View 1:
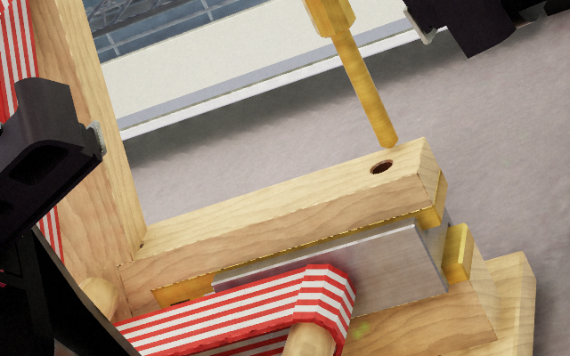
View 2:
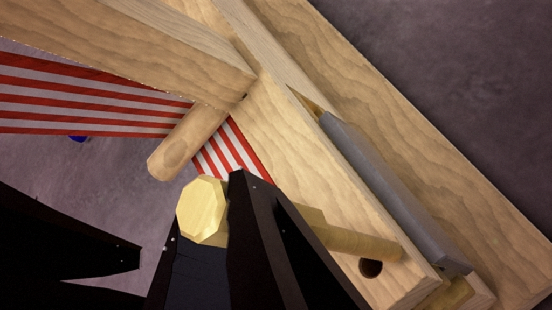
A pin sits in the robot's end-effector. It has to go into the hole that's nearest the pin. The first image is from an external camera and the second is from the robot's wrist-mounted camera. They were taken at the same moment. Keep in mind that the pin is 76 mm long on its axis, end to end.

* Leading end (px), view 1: (391, 145)
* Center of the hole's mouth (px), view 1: (381, 166)
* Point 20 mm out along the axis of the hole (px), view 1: (354, 111)
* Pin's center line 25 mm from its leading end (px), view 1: (359, 77)
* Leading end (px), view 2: (394, 252)
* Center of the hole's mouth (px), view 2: (370, 265)
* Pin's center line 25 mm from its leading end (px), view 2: (347, 241)
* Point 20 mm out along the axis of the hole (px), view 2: (333, 253)
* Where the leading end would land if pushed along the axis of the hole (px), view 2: (397, 253)
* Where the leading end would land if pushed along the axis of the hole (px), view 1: (393, 149)

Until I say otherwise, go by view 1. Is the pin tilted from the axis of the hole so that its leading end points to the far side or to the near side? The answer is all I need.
Far side

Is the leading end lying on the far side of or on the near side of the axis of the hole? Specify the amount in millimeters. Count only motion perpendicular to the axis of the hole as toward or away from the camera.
Far side, 6.9 mm

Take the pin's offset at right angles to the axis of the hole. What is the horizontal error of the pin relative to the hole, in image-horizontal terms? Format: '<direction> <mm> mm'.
right 5.5 mm

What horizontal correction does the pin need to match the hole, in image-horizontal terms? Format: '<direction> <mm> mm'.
left 5.5 mm

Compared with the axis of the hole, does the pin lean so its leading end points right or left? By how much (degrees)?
Left, 1°
